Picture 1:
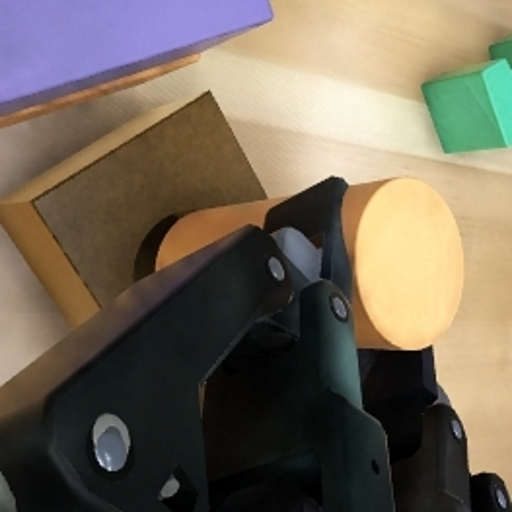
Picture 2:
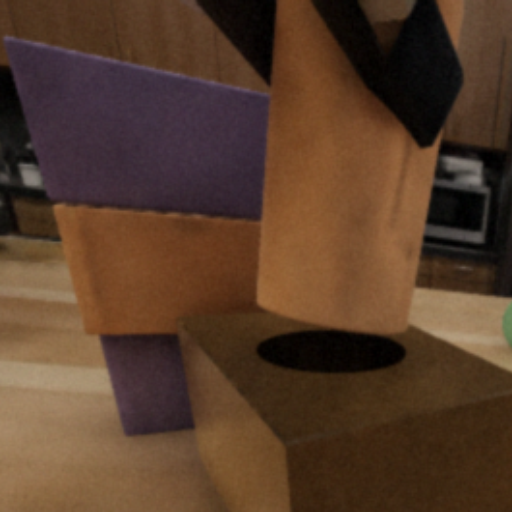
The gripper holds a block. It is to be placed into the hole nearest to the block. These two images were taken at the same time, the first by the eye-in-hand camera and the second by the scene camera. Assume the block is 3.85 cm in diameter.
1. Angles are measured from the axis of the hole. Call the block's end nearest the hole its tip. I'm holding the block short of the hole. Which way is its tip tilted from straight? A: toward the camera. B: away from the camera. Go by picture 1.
A

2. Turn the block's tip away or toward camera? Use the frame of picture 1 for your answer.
away

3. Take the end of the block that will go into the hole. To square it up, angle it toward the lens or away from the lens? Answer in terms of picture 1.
Away from the lens

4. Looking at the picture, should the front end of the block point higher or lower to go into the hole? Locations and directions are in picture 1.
higher
